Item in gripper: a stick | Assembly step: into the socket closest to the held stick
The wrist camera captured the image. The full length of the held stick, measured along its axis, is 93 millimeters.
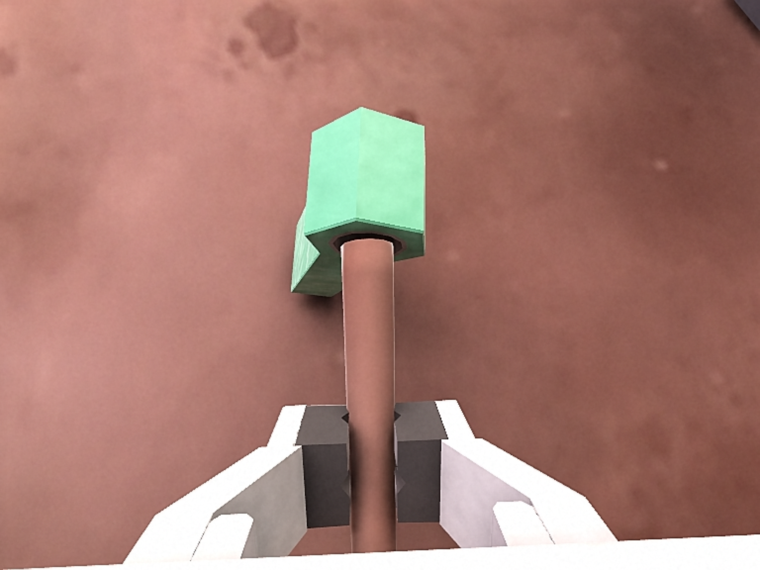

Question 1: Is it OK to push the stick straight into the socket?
No. Tilt the stick's tail end 4° to the left and 4° toward the viewer, pivoting on its leading end. Shift the stick 0.75 cm away from the viewer. Then guide it straight in.

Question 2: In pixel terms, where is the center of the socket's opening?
[367, 246]

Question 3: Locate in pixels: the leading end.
[367, 246]

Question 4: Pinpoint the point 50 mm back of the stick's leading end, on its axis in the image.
[374, 484]

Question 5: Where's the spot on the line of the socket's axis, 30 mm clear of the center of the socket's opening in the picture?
[362, 371]

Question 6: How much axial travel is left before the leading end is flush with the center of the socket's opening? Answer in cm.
0.27 cm

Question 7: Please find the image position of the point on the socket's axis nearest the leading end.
[367, 256]
